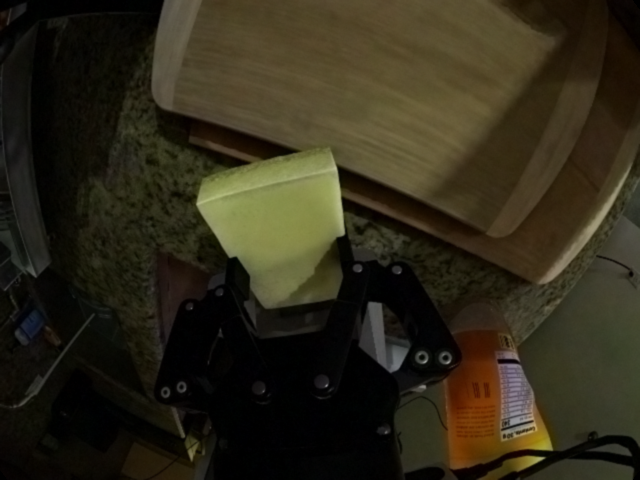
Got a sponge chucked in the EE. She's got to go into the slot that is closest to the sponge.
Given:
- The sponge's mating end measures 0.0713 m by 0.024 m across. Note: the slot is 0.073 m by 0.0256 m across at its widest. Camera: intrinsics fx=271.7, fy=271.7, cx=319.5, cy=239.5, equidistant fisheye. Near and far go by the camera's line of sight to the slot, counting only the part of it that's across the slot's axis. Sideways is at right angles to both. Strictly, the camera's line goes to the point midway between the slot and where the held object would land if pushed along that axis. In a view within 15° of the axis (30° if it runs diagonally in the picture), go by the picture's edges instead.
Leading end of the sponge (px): (307, 291)
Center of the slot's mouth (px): (307, 298)
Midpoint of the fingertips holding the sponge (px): (288, 230)
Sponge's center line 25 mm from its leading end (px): (300, 274)
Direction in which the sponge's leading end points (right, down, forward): [0.16, 0.64, 0.76]
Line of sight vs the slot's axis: 28°
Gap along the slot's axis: 11.0 mm
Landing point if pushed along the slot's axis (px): (313, 294)

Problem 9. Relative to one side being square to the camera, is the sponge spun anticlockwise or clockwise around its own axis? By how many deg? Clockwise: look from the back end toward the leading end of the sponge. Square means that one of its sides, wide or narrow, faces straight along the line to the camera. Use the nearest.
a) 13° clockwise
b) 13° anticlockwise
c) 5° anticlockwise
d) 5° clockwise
a

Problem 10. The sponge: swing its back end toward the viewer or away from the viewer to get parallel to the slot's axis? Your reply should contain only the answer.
Away

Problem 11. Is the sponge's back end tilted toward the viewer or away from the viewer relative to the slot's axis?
Toward

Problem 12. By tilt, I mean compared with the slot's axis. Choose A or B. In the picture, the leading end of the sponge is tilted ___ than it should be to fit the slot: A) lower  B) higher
A

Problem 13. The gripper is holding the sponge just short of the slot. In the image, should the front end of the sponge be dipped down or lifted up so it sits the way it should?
up

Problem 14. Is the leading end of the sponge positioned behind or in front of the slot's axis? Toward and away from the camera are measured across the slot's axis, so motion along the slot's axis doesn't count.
In front

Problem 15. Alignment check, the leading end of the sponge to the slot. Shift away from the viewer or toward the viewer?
Away

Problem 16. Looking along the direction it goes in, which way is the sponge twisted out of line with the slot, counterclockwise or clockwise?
It's twisted 3° counterclockwise out of line.

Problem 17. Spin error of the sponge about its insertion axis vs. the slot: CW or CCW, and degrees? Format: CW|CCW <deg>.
CCW 3

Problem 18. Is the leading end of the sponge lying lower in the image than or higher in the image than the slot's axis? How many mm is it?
5.2 mm higher

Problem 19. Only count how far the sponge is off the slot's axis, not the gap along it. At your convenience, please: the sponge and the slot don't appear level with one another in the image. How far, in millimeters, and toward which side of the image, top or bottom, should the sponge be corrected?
Toward the bottom, 5.2 mm
